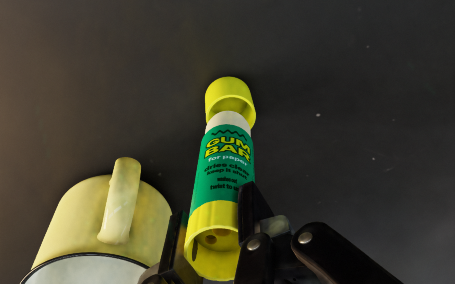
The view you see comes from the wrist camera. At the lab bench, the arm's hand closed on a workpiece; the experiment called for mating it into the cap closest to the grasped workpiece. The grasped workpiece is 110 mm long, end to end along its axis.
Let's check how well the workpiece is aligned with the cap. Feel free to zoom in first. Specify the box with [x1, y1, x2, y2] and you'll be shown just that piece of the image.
[140, 40, 340, 240]
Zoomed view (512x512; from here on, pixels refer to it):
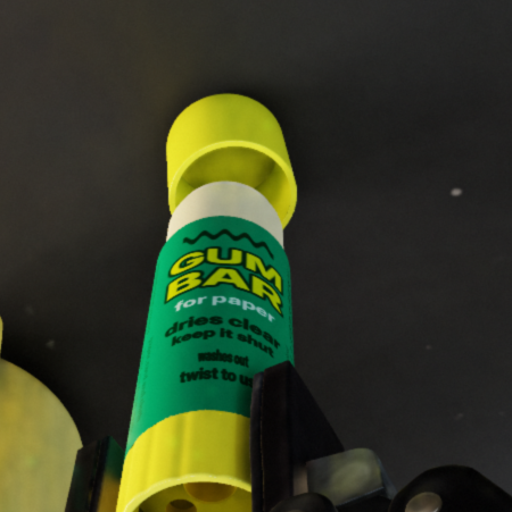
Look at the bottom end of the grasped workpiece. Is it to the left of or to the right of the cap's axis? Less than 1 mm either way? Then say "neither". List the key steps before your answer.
Leading end at [225, 226], cap at [233, 198]
Gap along the axis ≈ 3.7 mm
Pushed straight in, it lands at [224, 219]
Its miss has a component of 11.0 px left
Scale that way ≈ 4.18 px/mm
Offset = 11.0 / 4.18 = 2.6 mm
So: left
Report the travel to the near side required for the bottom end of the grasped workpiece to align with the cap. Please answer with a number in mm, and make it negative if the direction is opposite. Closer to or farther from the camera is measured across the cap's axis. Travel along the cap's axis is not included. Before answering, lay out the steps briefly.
Leading end at [225, 226], cap at [233, 198]
Gap along the axis ≈ 3.7 mm
Pushed straight in, it lands at [224, 219]
Its miss has a component of 19.4 px to the far side
Scale that way ≈ 3.63 px/mm
Offset = 19.4 / 3.63 = 5.3 mm
So: 5.3
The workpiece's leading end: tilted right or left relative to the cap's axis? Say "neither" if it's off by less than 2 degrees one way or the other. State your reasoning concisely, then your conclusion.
Leading end at [225, 226]
50 mm back along its center line: [219, 340]
If it were straight, that would be at [242, 351]
The difference has a component of 22.0 px left
At about 4.97 px/mm, that's 22.0 / 4.97 = 4.4 mm
Its tail end leans asin(4.4 / 50) = 5° that way, so its leading end points right
So: right
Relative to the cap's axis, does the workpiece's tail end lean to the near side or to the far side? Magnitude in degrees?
near side, 4 degrees
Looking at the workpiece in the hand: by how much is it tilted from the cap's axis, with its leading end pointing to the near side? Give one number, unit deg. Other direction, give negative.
-4
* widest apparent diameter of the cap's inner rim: 116 px
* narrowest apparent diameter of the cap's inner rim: 99 px
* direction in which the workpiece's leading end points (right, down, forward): [0.03, -0.48, 0.88]
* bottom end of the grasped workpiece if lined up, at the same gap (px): [234, 206]
